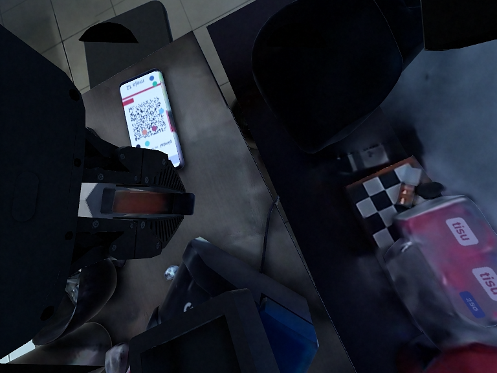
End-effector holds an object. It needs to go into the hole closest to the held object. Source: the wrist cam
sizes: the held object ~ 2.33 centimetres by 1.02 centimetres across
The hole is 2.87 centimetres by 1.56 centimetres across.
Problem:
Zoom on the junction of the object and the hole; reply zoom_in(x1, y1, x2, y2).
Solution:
zoom_in(70, 120, 210, 260)
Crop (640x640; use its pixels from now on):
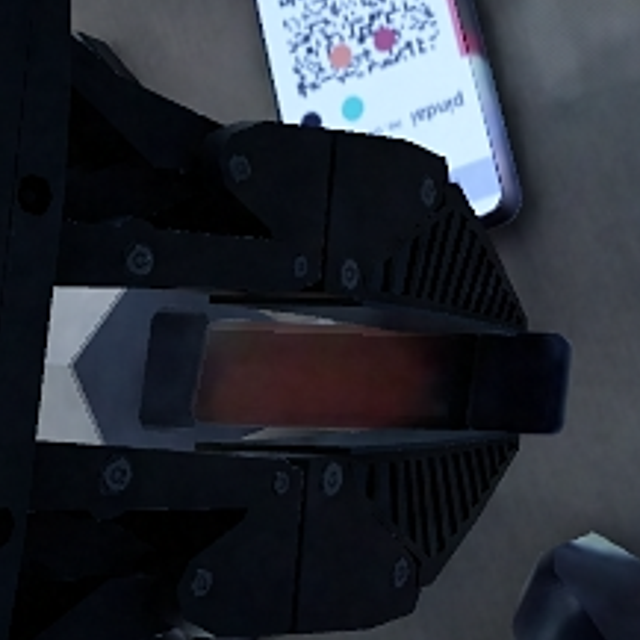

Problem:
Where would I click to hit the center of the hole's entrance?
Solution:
(175, 369)

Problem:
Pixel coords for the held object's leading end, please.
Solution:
(206, 371)

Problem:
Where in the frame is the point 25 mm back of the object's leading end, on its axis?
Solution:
(314, 375)

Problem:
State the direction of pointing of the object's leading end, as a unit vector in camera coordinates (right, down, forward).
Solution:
[-1.00, -0.03, 0.05]

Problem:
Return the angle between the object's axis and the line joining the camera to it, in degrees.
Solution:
53.5

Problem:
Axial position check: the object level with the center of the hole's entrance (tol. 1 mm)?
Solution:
No

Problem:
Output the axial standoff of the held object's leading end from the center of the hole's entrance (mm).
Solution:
7.7

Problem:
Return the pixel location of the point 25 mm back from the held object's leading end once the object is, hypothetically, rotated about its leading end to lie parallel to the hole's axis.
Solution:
(305, 376)

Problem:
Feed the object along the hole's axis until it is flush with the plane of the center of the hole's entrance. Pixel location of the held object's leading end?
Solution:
(176, 370)

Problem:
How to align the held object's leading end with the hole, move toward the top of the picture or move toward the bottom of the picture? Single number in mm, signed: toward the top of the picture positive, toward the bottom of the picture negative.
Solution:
0.1

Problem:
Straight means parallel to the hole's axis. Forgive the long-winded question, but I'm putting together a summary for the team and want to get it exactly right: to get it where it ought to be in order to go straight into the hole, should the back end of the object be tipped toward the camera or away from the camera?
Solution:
Toward

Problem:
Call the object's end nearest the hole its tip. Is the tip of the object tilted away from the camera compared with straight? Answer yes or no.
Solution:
no

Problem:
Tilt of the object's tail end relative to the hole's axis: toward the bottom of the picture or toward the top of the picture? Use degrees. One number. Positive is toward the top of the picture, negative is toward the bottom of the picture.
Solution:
0.7

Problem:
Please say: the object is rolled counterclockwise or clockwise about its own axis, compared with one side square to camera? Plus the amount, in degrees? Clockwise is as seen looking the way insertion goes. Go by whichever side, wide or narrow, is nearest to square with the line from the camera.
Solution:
7.6° clockwise
